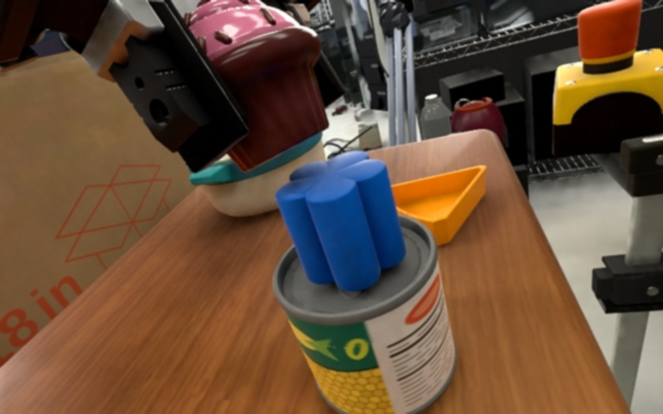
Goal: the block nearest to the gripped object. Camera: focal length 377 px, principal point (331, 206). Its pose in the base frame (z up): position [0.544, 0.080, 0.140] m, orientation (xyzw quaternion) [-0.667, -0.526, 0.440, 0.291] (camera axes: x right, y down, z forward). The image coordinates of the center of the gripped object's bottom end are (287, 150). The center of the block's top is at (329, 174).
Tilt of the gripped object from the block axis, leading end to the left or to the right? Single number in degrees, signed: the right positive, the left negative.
9
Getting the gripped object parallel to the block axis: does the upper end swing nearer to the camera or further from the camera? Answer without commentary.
Nearer
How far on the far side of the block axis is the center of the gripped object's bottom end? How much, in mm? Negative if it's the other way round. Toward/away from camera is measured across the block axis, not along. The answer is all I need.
5
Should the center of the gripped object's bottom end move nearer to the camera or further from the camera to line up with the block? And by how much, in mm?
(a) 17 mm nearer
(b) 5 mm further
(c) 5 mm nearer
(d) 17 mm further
c
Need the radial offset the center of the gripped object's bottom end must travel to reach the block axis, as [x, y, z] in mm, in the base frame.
[3.9, 11.1, 0.0]
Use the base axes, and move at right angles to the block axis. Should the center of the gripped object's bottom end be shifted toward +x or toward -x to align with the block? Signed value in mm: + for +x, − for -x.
4
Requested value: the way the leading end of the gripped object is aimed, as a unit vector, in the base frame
[0.26, 0.19, -0.95]
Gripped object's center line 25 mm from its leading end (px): (249, 81)
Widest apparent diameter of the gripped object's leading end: 100 px
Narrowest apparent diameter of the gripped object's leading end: 2 px
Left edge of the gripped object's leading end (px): (243, 173)
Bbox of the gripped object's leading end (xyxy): [243, 126, 330, 173]
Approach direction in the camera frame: [0.28, 0.85, 0.44]
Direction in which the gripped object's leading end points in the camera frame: [0.47, 0.87, 0.17]
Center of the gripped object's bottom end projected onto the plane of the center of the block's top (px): (297, 179)
